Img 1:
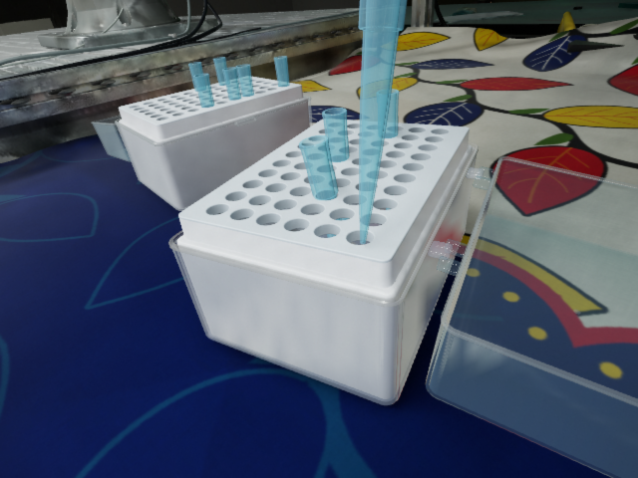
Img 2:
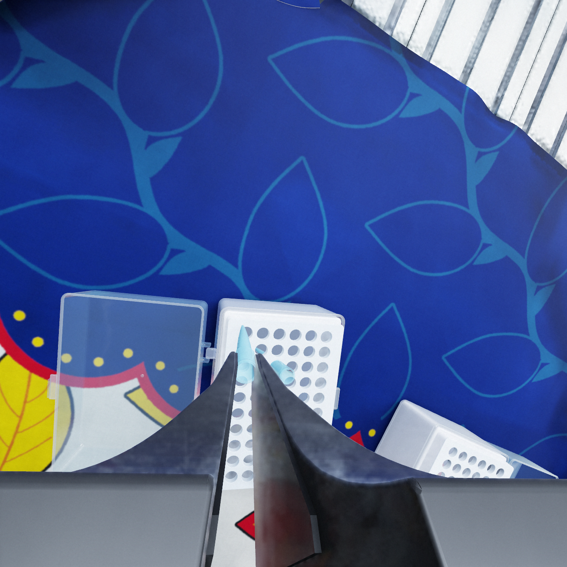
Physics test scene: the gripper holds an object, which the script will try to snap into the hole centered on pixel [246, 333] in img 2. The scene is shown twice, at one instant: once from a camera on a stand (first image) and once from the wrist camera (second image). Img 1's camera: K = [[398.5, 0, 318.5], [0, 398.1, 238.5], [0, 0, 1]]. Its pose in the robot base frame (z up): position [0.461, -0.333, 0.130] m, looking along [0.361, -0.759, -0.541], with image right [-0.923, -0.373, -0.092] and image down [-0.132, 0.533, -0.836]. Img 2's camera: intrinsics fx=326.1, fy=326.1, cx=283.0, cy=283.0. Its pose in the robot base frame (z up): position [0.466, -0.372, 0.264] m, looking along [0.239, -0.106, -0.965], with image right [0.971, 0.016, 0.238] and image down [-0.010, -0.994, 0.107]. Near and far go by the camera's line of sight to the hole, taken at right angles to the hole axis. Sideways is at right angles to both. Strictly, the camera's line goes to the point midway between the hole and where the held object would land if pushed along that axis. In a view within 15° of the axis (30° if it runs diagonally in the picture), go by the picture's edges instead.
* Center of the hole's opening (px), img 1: [360, 236]
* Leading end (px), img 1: [362, 242]
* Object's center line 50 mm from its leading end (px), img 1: [380, 40]
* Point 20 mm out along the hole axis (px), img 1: [357, 172]
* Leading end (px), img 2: [242, 326]
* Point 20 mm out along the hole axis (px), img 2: [250, 342]
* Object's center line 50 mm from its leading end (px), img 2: [244, 353]
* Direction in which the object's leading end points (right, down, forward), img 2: [-0.14, -0.12, 0.98]
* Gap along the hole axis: 1.6 mm
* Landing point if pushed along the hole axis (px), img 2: [242, 325]
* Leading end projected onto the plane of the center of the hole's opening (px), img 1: [363, 247]
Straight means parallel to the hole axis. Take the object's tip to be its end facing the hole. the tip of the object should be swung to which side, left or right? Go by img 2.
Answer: left
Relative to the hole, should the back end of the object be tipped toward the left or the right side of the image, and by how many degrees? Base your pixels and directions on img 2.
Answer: Toward the right side, 6 degrees
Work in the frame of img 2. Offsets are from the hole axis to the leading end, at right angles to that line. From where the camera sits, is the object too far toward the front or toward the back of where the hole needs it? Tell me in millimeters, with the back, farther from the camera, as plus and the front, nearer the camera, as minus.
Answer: -5.5 mm
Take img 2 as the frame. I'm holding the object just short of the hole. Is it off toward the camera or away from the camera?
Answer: It's off toward the camera.
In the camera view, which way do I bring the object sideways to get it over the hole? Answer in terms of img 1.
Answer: To the left
